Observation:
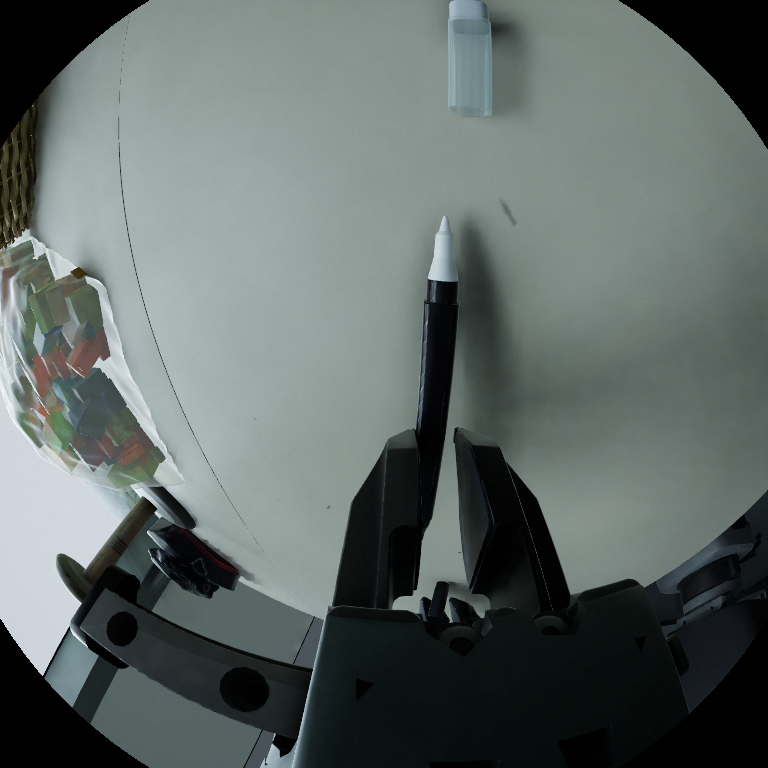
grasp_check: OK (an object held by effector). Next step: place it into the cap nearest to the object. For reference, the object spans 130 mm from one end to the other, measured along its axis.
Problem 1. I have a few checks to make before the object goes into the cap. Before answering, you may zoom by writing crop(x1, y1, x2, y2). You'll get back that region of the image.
crop(250, 70, 580, 400)
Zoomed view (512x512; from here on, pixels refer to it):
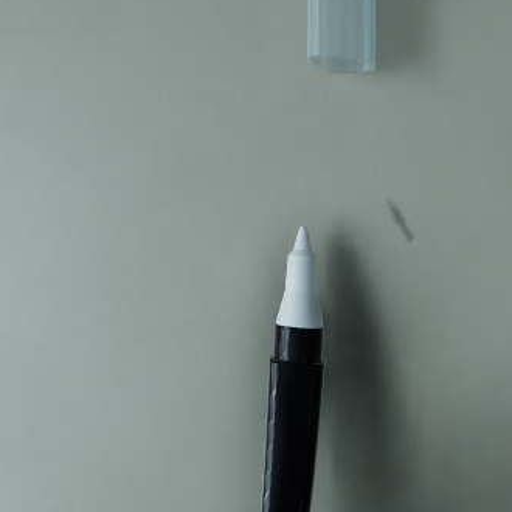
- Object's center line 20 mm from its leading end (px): [298, 339]
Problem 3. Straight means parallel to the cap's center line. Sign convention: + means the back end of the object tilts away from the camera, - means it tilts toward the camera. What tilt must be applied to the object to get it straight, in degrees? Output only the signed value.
+11
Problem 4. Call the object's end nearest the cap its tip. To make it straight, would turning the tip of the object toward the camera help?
Yes
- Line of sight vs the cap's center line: 76°
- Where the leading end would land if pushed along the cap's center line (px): [309, 62]
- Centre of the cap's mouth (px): [342, 64]
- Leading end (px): [303, 225]
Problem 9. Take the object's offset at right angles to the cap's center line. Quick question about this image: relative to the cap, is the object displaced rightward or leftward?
It's displaced leftward.
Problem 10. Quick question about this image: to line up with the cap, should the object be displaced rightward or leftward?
It should be displaced rightward.
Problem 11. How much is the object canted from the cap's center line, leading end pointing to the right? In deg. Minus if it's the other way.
-2
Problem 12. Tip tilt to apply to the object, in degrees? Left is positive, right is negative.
-2°
